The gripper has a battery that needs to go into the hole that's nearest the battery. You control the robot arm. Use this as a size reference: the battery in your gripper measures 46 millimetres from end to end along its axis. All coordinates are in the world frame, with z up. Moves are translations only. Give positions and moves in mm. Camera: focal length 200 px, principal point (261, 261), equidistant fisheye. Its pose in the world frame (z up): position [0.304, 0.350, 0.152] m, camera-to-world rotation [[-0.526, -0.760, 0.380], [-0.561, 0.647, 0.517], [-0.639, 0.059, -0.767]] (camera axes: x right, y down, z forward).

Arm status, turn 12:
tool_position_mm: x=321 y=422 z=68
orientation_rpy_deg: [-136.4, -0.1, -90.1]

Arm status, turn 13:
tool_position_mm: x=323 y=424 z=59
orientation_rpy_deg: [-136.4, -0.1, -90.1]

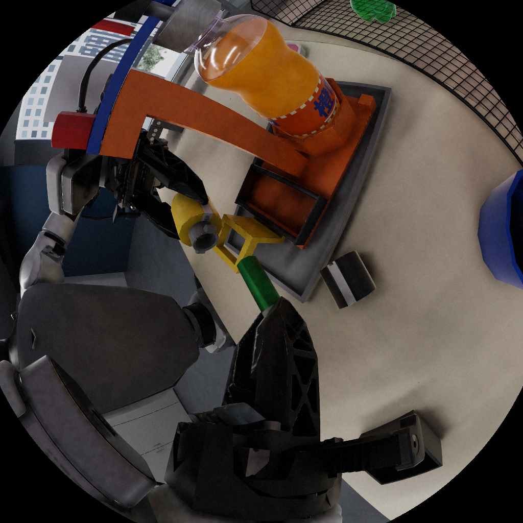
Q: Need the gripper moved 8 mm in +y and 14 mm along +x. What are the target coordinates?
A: x=337 y=432 z=59

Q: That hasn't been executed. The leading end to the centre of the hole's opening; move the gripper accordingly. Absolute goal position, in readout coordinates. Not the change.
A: x=351 y=434 z=73

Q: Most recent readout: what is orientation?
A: [-136.4, -0.1, -90.1]

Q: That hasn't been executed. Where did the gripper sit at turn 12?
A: x=321 y=422 z=68
